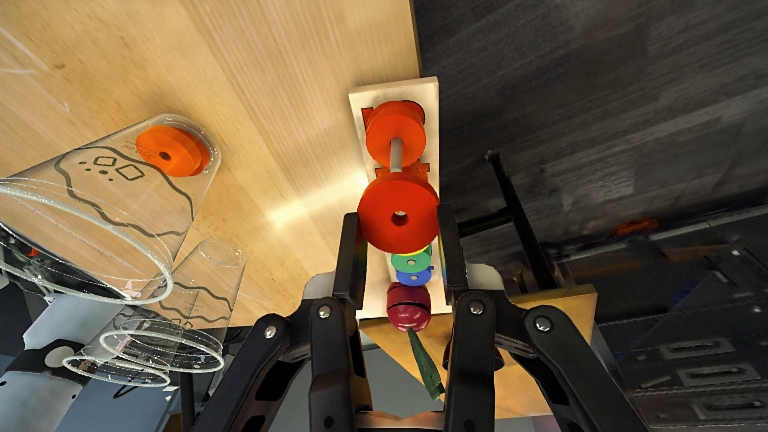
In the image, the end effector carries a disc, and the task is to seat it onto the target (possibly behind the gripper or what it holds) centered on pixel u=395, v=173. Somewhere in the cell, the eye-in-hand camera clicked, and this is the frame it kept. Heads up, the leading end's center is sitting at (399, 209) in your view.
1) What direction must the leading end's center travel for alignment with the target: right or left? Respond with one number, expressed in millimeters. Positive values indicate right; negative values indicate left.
-2

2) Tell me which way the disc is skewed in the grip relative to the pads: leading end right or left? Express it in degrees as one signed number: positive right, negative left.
0

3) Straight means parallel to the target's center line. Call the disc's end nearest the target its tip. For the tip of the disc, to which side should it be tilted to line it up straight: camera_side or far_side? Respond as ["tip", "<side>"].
["tip", "camera_side"]

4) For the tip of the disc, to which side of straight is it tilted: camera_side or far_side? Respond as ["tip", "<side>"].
["tip", "far_side"]

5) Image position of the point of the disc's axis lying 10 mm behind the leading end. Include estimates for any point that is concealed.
(398, 220)

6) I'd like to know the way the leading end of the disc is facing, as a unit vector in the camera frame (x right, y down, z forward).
[0.09, -0.49, 0.87]

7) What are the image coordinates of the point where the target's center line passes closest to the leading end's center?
(395, 209)

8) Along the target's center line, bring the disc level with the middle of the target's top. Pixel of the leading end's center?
(399, 173)

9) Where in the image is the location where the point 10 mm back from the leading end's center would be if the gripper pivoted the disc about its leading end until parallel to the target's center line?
(399, 225)
